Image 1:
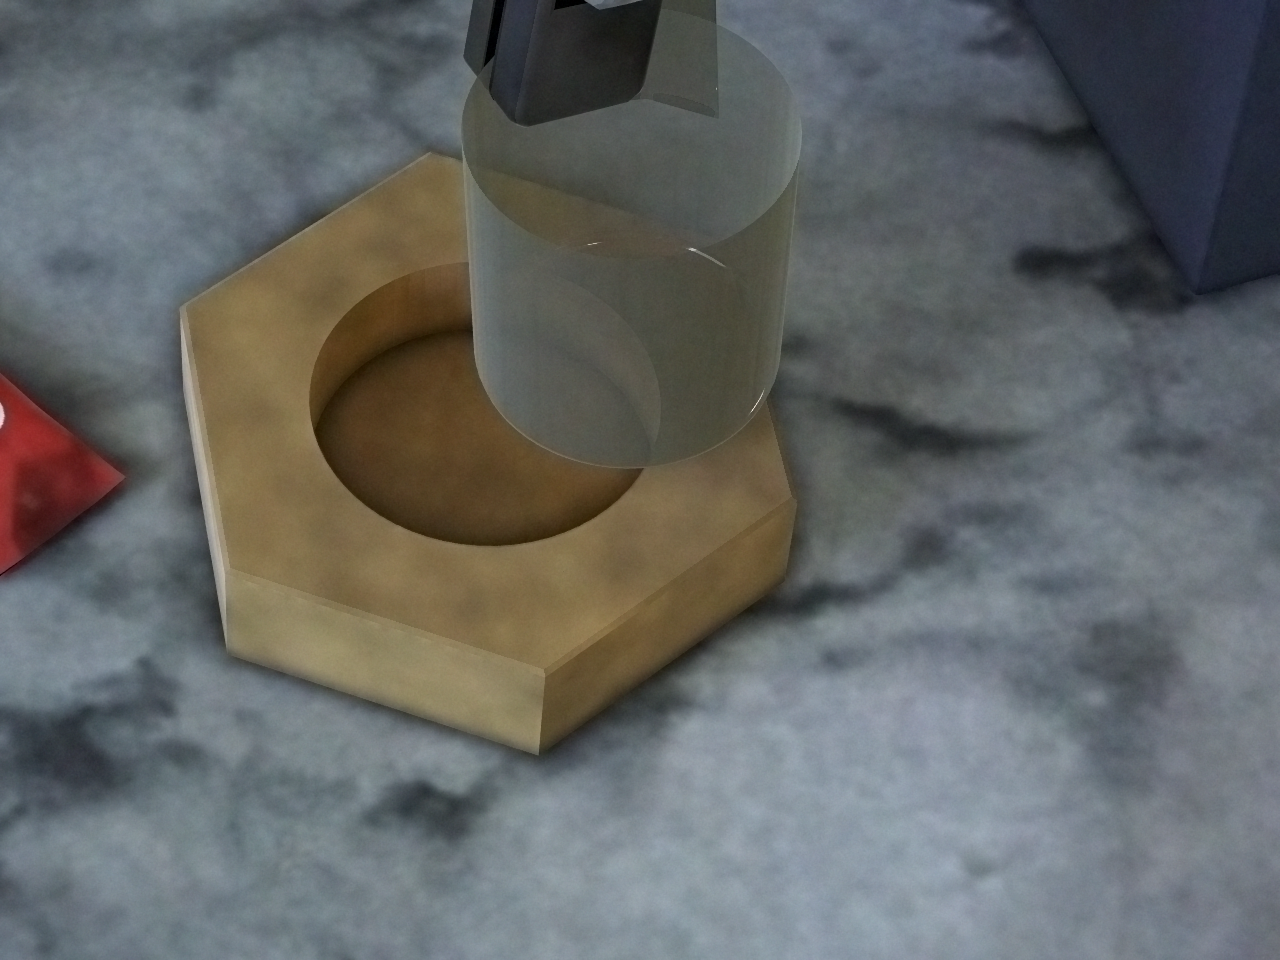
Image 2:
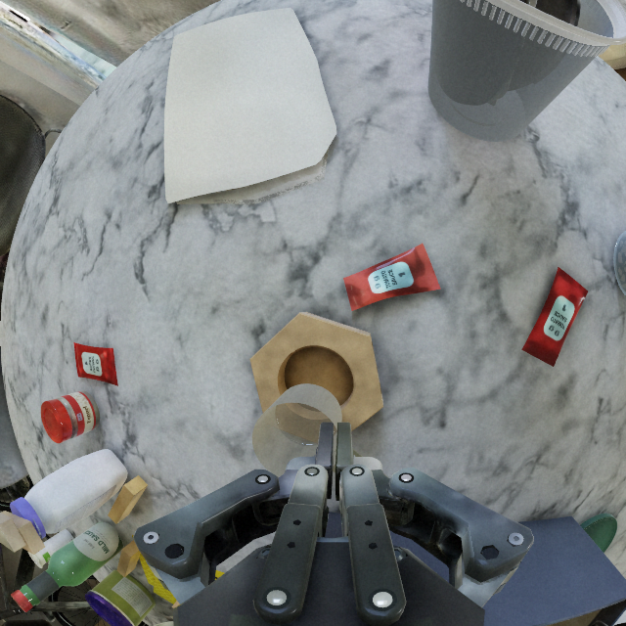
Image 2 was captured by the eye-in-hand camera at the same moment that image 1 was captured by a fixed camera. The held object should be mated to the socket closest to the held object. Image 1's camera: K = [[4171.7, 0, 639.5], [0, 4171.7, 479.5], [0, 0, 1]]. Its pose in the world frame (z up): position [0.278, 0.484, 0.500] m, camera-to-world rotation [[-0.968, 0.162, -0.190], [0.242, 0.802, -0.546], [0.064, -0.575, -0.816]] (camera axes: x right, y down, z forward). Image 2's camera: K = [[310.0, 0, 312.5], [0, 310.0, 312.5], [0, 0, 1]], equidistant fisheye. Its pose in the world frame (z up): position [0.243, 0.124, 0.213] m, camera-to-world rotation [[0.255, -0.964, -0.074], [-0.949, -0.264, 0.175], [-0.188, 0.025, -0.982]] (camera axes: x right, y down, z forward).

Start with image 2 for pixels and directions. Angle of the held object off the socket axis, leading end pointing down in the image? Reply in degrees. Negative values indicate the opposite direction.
1
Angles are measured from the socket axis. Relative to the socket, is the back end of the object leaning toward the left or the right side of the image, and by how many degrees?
Toward the right side, 4 degrees
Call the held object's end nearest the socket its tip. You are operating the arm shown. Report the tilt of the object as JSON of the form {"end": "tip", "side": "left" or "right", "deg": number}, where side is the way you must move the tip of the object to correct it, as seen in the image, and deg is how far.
{"end": "tip", "side": "right", "deg": 4}
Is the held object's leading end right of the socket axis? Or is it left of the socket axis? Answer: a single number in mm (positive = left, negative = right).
3.6
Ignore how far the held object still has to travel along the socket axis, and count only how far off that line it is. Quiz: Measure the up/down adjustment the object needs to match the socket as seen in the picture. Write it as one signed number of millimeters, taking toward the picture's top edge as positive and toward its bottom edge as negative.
+20.9 mm
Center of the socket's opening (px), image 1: [485, 400]
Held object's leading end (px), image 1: [627, 354]
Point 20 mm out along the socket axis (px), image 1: [490, 315]
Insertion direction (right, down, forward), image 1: [-0.06, 0.57, 0.82]
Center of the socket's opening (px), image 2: [314, 383]
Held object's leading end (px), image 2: [308, 414]
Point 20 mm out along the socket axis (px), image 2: [308, 392]
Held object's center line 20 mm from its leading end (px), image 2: [303, 425]
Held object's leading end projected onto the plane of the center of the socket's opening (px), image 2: [309, 413]
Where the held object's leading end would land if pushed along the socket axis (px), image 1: [625, 366]
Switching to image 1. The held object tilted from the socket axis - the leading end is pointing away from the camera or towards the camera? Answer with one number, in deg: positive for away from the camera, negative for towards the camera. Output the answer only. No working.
-2
